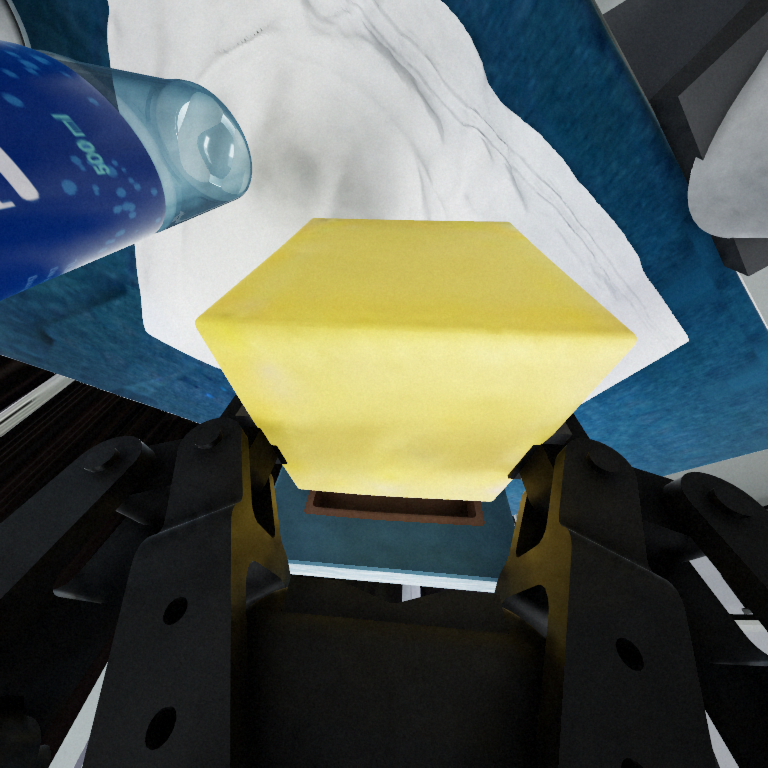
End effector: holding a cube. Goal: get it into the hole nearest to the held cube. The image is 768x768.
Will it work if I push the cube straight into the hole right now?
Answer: No. Shift the cube 7.6 mm farther from the camera. Then slide it straight in.

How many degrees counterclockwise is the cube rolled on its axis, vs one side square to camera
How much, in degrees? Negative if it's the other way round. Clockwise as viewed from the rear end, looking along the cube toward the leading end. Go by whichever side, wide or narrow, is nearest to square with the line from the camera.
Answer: +0.8
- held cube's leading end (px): (396, 418)
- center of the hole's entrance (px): (396, 441)
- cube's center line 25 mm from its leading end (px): (399, 379)
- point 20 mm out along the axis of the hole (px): (397, 420)
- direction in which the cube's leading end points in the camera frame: [0.00, 0.70, 0.71]
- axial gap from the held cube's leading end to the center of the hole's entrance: 31.4 mm
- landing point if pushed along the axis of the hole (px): (395, 453)
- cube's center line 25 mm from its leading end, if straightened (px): (398, 379)
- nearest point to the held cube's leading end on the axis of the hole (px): (398, 406)
